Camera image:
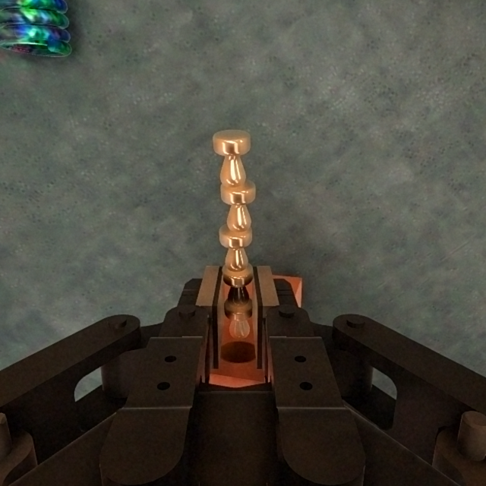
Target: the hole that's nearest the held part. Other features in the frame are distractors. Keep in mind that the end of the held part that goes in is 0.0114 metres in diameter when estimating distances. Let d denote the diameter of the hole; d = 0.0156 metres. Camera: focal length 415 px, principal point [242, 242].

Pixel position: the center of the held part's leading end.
[239, 334]
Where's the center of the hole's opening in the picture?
[239, 351]
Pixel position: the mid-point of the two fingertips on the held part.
[238, 297]
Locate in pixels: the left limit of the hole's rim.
[219, 352]
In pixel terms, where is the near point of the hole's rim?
[239, 362]
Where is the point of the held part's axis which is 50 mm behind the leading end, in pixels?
[235, 227]
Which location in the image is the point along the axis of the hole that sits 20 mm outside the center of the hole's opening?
[238, 306]
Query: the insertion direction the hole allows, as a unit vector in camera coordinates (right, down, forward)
[0.00, 0.95, 0.30]
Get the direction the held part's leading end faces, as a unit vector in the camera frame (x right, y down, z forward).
[0.02, 0.85, 0.52]
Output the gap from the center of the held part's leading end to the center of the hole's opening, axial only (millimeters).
5.9 mm
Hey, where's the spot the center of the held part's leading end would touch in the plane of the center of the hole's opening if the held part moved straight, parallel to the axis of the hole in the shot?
[239, 346]
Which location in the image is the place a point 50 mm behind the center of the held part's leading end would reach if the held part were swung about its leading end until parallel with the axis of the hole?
[238, 214]
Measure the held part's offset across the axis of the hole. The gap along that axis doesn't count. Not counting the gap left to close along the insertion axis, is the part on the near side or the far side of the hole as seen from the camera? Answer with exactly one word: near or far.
far
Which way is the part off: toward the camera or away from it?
Away from the camera, 3.6 mm.
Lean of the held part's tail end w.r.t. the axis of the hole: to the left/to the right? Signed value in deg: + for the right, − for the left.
-1.2
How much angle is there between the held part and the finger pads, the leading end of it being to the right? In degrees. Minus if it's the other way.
1.3
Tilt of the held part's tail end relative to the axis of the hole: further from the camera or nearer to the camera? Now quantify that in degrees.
nearer, 14.2 degrees
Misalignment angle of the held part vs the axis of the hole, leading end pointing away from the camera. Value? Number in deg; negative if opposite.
14.2
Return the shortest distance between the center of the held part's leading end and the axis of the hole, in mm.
3.7 mm
